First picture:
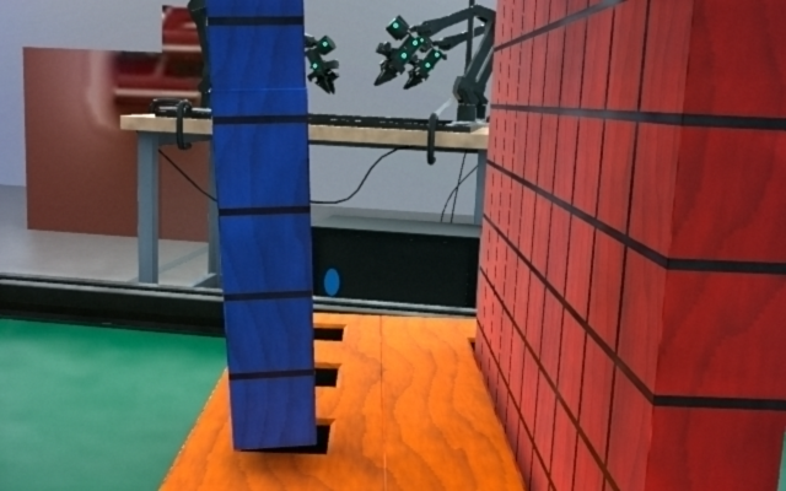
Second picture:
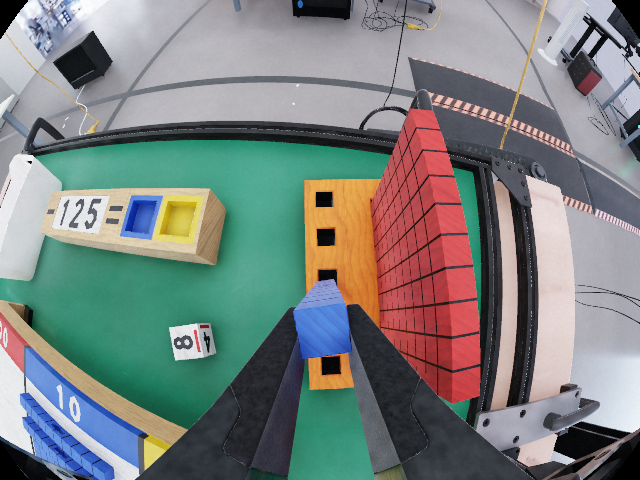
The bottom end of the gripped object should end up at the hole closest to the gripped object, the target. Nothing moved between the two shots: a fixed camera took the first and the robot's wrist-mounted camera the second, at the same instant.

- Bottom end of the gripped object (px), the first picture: (274, 426)
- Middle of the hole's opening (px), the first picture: (287, 434)
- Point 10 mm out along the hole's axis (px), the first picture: (288, 383)
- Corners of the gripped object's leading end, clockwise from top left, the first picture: (235, 407), (312, 403), (316, 445), (233, 451)
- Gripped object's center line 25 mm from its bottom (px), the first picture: (268, 295)
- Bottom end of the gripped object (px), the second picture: (326, 288)
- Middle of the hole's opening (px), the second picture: (327, 278)
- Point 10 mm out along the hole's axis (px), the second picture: (328, 277)
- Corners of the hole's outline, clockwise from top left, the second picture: (317, 269), (337, 268), (338, 288), (318, 288)
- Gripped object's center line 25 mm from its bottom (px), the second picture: (326, 291)
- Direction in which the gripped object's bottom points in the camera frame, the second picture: [0.03, 0.10, 0.99]
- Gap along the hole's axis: 0.005 m
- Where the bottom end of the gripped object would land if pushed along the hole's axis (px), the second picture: (326, 289)
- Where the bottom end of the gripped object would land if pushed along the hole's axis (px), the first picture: (274, 453)
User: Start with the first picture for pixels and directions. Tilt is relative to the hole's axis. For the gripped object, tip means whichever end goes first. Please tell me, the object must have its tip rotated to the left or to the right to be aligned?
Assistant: To the left.
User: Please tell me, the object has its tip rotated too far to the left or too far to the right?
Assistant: Too far to the right.
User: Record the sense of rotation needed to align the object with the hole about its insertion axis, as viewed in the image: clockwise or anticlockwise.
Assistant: clockwise
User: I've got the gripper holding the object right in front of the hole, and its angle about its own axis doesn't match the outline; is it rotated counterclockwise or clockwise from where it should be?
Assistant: It's rotated 7° counterclockwise from where it should be.
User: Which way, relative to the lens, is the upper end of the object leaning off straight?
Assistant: Toward the lens
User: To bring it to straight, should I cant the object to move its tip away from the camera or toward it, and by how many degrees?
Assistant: Tip toward the camera, 10°
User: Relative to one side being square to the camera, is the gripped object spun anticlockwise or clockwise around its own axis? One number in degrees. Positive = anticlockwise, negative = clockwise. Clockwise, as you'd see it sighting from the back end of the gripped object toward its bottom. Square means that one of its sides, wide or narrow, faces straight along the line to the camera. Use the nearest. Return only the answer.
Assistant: -1
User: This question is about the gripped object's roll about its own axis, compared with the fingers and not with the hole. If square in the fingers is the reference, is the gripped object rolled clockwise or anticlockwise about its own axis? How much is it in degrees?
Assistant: Anticlockwise, 6°
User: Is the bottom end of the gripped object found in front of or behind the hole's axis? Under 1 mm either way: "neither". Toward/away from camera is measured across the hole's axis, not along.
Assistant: In front
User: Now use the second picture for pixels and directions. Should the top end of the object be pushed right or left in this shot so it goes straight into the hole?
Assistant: Right.
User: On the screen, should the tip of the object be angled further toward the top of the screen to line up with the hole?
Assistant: No
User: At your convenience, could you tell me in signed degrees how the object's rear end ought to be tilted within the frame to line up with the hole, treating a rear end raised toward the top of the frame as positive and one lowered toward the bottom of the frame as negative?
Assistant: +11°
